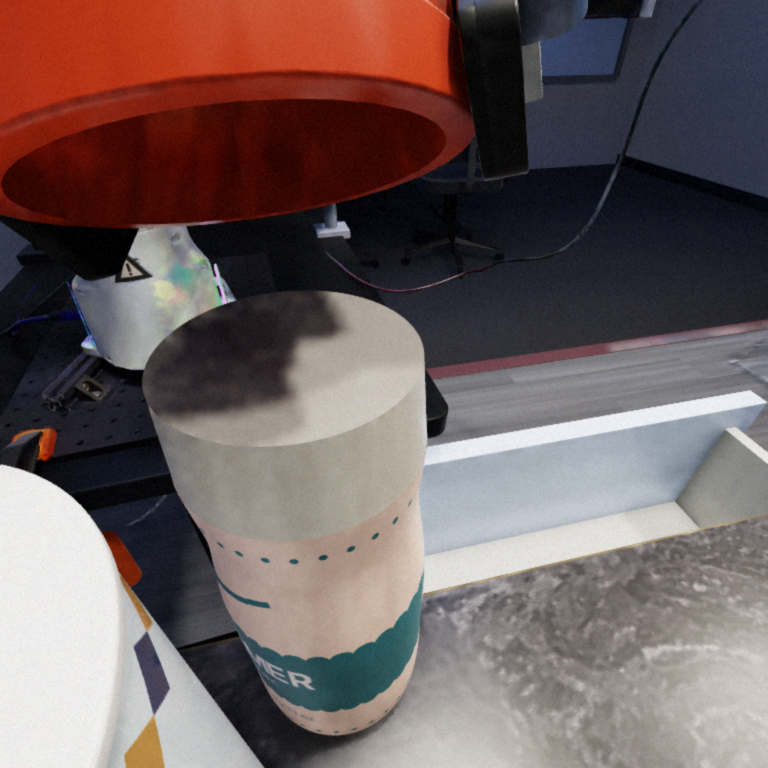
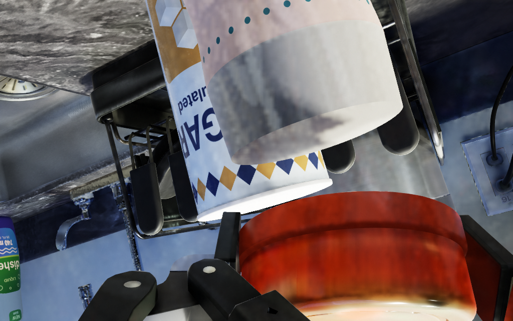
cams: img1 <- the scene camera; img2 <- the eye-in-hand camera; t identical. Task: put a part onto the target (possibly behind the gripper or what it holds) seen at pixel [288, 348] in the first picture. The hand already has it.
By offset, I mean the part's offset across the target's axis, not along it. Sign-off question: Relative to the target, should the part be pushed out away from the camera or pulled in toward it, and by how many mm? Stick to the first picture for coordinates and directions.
Out away from the camera, 4 mm
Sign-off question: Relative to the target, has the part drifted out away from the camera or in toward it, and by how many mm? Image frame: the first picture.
In toward the camera, 4 mm
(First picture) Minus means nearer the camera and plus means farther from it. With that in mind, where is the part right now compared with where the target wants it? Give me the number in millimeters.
-4 mm
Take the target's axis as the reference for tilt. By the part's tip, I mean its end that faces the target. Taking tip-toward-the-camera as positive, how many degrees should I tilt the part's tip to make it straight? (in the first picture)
-25 degrees
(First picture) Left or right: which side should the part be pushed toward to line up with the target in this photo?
right
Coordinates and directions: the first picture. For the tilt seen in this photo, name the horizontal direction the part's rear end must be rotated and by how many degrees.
Right, 3°
